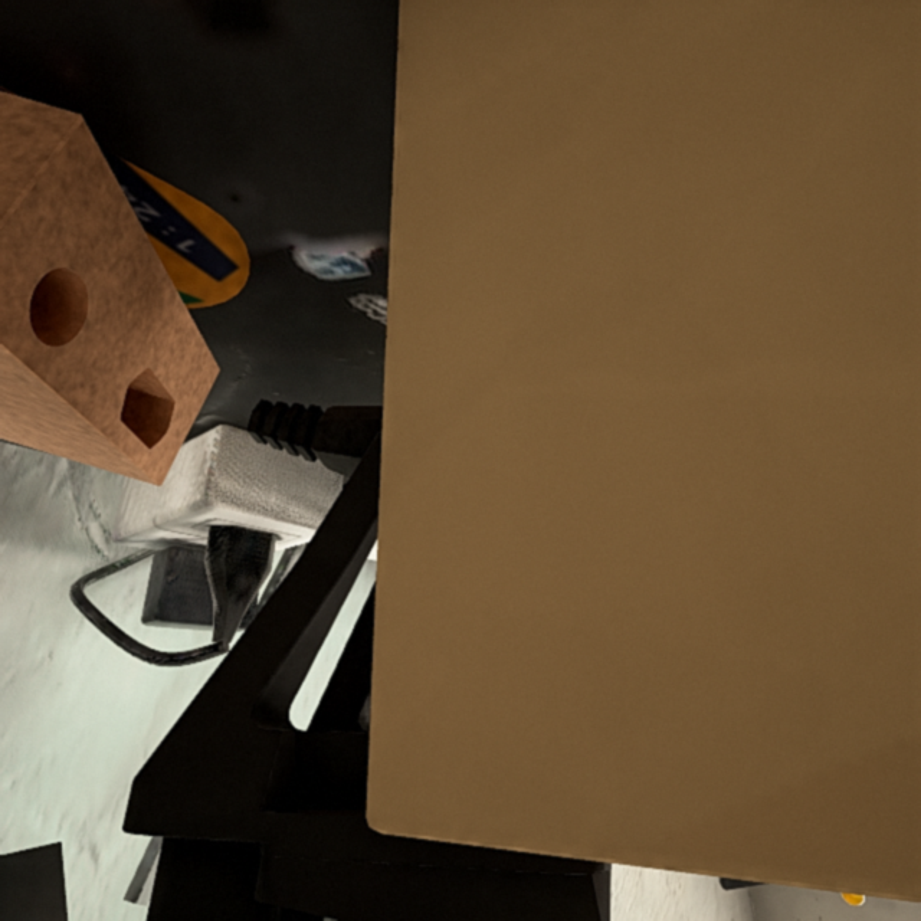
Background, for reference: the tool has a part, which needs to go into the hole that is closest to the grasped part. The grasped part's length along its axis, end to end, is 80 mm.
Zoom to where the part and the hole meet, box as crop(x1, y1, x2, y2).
crop(50, 160, 490, 600)
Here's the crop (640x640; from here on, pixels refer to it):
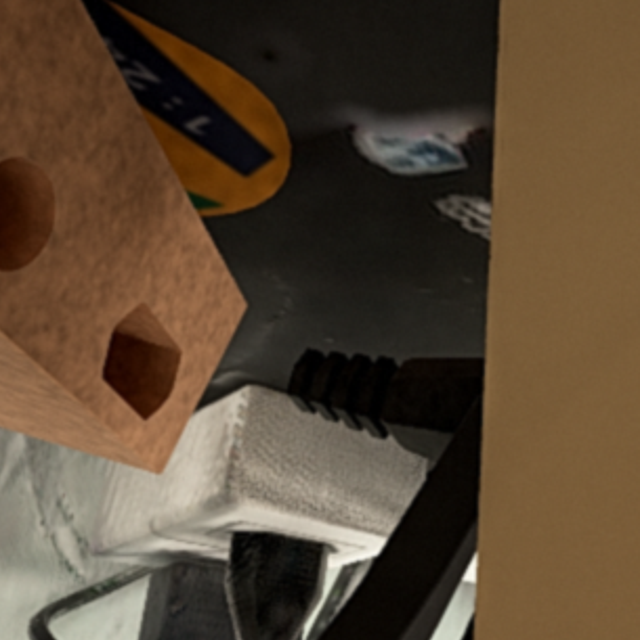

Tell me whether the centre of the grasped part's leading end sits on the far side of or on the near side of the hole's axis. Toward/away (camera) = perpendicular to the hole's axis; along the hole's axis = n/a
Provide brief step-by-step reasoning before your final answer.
Leading end at x=305, y=380, hole at x=144, y=363
Gap along the axis ≈ 29.6 mm
Pushed straight in, it lands at x=142, y=331
Its miss has a component of 12.5 px to the near side
Scale that way ≈ 3.09 px/mm
Offset = 12.5 / 3.09 = 4.0 mm
So: Near side

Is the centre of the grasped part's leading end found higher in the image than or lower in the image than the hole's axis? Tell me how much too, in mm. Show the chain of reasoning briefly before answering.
Leading end at x=305, y=380, hole at x=144, y=363
Gap along the axis ≈ 29.6 mm
Pushed straight in, it lands at x=142, y=331
Its miss has a component of 30.3 px toward the top of the picture
Scale that way ≈ 5.7 px/mm
Offset = 30.3 / 5.7 = 5.3 mm
So: 5.3 mm higher

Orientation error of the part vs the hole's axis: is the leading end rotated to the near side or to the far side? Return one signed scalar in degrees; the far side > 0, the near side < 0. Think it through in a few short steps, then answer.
If it were straight, the part would be seen about 71° from end-on
It's seen about 60° from end-on
Its back end leans 71 - 60 = 11° to the near side, so its leading end points to the far side
So: 11

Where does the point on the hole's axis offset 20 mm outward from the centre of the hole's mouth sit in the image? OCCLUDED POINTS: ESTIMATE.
x=252, y=395

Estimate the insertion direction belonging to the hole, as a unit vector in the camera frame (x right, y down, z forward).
[-0.96, -0.29, 0.01]

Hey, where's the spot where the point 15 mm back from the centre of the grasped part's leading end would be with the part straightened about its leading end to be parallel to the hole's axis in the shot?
x=388, y=404
